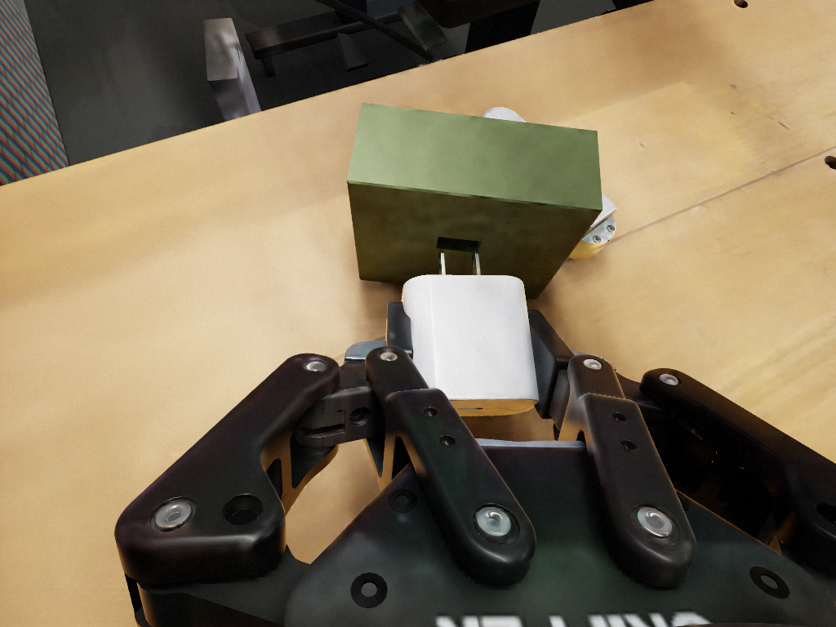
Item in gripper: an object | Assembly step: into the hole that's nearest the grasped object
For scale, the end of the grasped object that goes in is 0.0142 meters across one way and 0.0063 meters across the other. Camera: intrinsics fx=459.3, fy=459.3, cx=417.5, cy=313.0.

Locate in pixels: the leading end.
(457, 253)
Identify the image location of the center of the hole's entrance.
(458, 244)
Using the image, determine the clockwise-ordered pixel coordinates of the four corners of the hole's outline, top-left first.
(438, 236), (481, 241), (477, 252), (436, 248)
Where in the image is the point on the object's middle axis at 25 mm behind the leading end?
(462, 315)
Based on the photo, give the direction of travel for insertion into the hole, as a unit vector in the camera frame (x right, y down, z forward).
[0.10, -0.92, 0.38]
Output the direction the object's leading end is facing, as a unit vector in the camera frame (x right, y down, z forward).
[-0.03, -0.92, 0.39]
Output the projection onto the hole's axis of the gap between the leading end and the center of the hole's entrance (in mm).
5.4
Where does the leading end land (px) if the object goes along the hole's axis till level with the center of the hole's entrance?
(458, 240)
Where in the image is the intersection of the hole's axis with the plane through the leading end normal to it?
(457, 257)
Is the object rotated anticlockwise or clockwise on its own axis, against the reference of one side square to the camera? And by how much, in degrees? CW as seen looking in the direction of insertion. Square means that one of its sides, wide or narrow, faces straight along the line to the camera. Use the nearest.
12° clockwise
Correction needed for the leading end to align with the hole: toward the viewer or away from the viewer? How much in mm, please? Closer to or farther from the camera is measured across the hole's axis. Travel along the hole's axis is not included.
3.2 mm away
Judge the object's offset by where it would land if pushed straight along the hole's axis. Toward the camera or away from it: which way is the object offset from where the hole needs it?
Toward
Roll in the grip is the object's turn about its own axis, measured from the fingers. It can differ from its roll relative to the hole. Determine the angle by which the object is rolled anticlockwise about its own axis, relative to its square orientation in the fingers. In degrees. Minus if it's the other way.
1
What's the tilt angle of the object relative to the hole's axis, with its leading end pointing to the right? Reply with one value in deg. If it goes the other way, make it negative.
-7
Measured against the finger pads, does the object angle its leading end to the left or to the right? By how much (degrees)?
2° left
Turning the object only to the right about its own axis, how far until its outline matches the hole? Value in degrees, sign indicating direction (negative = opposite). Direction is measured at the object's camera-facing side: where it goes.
-1
